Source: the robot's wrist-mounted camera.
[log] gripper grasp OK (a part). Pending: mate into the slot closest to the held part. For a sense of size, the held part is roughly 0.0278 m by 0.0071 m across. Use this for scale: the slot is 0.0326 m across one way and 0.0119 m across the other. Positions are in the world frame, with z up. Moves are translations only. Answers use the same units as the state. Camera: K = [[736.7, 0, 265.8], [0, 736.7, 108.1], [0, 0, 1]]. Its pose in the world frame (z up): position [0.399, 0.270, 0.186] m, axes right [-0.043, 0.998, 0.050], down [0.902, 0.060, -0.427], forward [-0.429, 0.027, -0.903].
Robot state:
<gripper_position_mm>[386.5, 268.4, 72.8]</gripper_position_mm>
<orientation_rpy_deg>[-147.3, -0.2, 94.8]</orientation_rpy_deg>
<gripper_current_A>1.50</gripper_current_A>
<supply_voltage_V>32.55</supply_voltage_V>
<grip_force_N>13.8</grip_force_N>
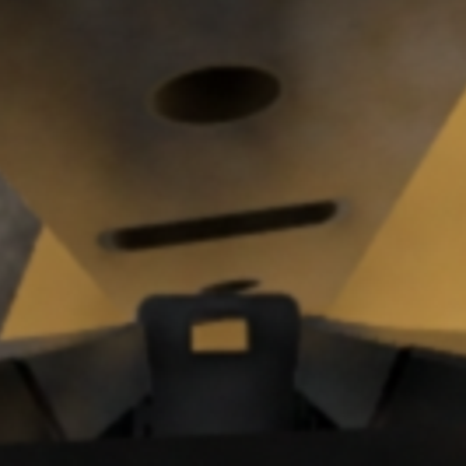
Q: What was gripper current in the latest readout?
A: 1.50 A
